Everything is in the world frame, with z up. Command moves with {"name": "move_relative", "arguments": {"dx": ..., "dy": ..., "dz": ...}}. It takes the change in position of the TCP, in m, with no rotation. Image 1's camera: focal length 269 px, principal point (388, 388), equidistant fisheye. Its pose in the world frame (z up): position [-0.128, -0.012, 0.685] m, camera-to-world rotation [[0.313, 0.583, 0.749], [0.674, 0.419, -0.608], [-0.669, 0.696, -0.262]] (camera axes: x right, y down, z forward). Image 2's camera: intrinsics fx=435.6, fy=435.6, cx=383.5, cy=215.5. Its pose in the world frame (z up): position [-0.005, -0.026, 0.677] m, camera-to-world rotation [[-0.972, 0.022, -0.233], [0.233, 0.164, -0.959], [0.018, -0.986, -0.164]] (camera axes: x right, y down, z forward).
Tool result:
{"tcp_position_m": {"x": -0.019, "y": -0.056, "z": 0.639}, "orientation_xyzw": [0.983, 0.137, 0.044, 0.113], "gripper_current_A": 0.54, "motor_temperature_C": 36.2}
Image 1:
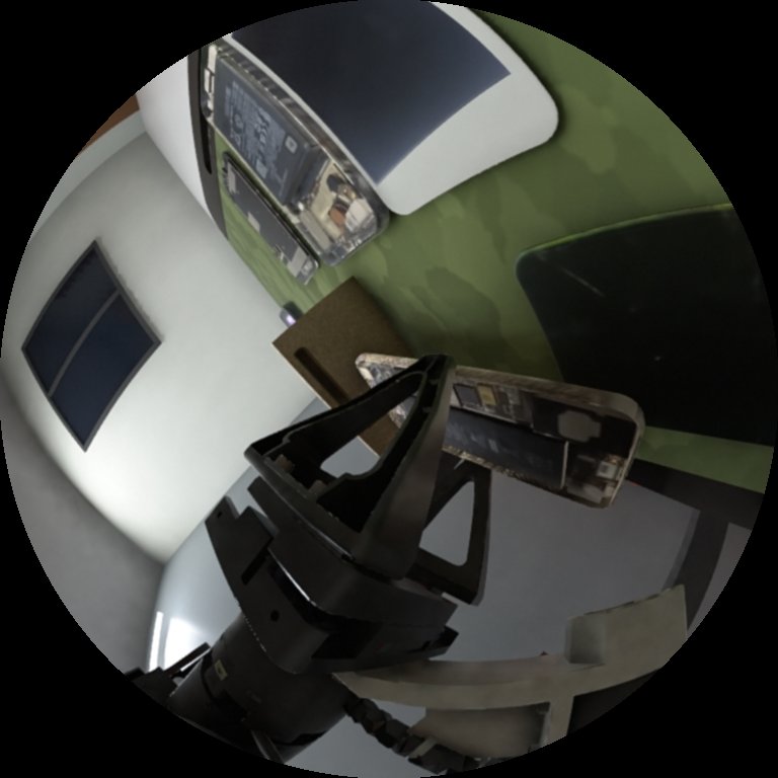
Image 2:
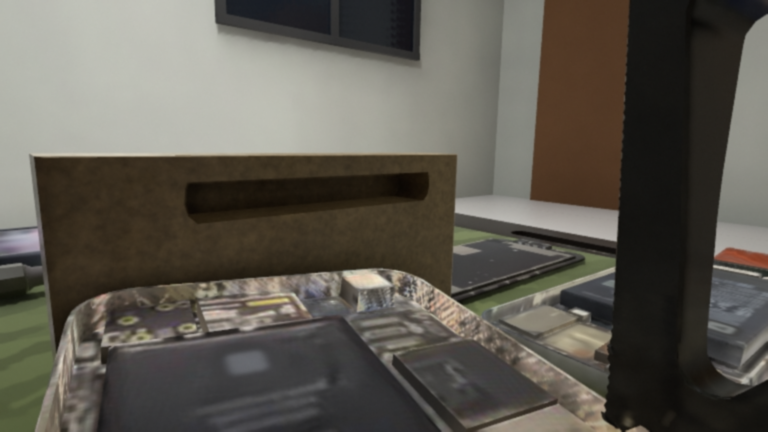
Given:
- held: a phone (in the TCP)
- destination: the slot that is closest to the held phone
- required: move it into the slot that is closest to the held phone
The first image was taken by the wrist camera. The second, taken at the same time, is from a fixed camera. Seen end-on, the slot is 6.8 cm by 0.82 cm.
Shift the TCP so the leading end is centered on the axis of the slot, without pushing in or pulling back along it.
{"name": "move_relative", "arguments": {"dx": -0.018, "dy": -0.009, "dz": 0.018}}
